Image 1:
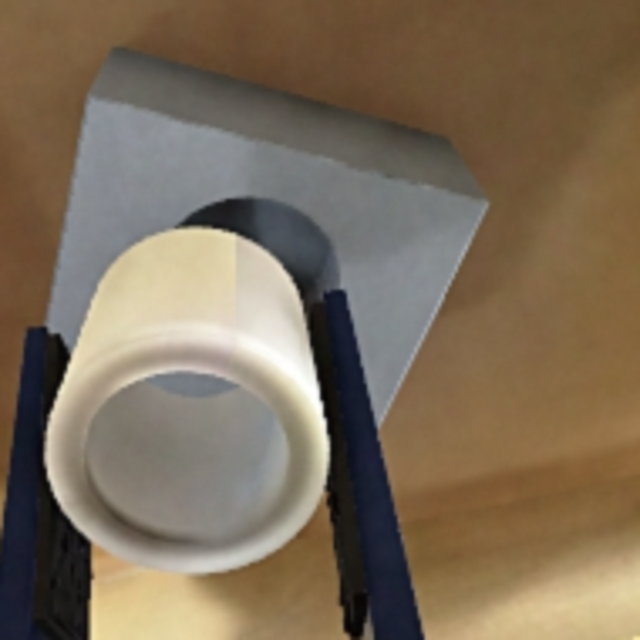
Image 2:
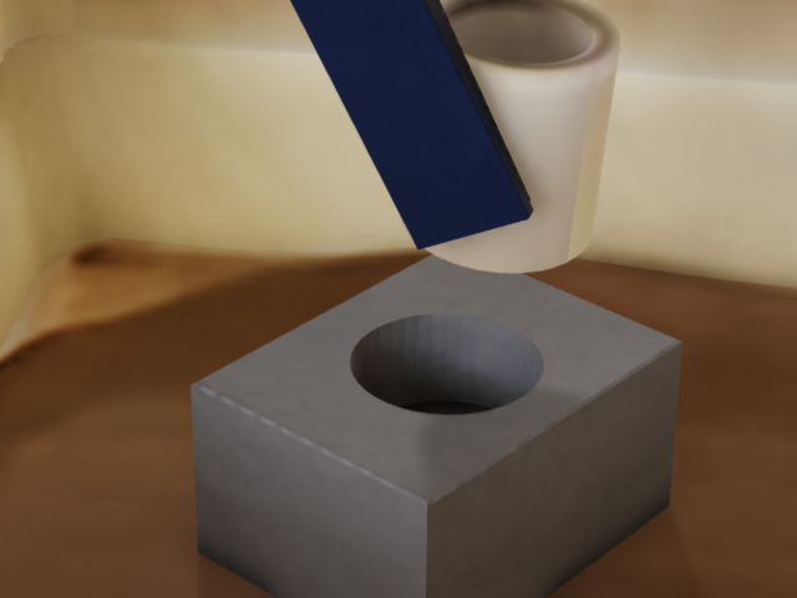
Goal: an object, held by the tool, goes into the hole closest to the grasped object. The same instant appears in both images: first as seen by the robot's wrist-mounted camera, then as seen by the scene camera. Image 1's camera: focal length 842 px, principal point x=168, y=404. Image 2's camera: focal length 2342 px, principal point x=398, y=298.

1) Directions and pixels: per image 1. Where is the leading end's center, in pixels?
x=196, y=329
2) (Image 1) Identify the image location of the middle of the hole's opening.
x=245, y=286
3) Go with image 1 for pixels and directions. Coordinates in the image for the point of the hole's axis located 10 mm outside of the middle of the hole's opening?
x=245, y=307
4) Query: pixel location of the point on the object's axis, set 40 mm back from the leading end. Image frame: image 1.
x=187, y=437
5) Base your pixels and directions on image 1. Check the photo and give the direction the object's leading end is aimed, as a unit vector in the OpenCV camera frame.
[0.06, -0.50, 0.87]
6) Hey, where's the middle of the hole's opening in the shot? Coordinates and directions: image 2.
x=446, y=362
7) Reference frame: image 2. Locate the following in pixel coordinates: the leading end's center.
x=496, y=224
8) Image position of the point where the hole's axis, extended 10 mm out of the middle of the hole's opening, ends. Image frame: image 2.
x=447, y=323
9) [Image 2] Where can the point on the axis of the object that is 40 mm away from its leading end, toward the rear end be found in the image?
x=516, y=60
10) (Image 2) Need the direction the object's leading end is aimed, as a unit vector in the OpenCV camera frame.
[-0.08, 0.84, 0.53]
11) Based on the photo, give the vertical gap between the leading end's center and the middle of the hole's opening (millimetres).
31.7 mm
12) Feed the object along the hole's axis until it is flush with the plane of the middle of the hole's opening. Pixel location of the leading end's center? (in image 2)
x=492, y=348
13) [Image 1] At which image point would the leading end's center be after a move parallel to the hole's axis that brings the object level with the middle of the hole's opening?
x=201, y=260
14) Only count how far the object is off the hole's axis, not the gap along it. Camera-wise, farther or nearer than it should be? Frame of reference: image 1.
Nearer
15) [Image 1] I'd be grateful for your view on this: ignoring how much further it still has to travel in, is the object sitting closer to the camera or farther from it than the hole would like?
closer
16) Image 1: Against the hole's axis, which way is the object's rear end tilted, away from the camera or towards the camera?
towards
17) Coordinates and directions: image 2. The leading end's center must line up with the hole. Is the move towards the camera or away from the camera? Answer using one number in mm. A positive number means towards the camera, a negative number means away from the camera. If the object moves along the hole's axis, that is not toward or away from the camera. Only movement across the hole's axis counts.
6.6
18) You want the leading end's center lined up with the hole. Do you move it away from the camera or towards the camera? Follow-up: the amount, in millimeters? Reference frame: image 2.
towards, 6.6 mm
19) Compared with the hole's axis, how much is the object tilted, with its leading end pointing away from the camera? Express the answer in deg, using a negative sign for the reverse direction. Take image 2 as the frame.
2
